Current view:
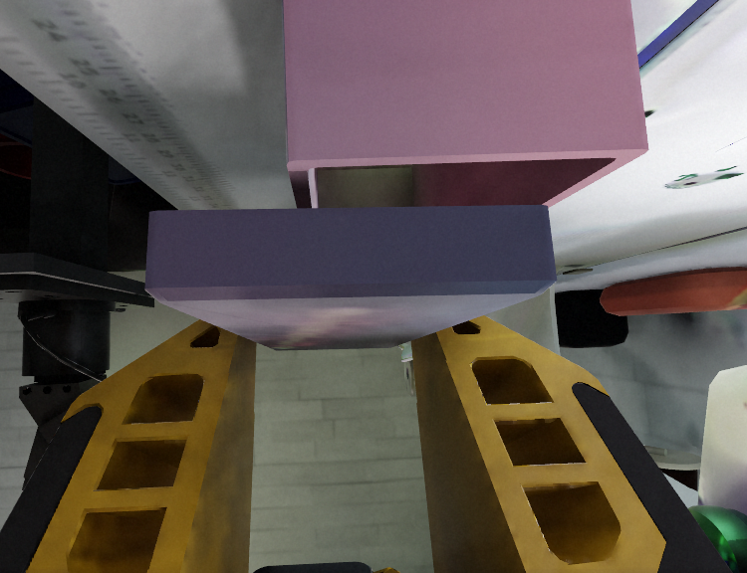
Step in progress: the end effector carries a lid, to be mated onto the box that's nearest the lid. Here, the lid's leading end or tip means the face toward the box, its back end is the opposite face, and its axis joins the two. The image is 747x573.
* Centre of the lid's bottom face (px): (337, 297)
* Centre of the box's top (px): (392, 251)
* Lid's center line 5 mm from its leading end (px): (337, 322)
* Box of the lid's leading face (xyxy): [145, 204, 552, 324]
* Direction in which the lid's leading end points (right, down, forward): [-0.03, -0.98, 0.19]
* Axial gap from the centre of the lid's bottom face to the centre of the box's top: 8.2 mm
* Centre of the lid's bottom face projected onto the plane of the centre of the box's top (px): (335, 256)
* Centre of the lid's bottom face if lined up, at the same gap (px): (395, 293)
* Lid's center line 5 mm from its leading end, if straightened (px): (338, 322)

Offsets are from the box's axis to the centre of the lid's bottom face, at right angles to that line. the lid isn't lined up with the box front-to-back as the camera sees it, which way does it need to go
forward, toward the camera

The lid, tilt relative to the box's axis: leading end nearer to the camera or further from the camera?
Further

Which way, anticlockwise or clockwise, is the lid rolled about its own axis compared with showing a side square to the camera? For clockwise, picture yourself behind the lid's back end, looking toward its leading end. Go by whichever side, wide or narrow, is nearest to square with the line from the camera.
Clockwise

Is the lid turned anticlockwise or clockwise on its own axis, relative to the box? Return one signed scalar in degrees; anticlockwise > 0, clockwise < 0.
-0.3

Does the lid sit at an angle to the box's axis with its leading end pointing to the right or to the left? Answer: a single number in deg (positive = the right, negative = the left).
0.7
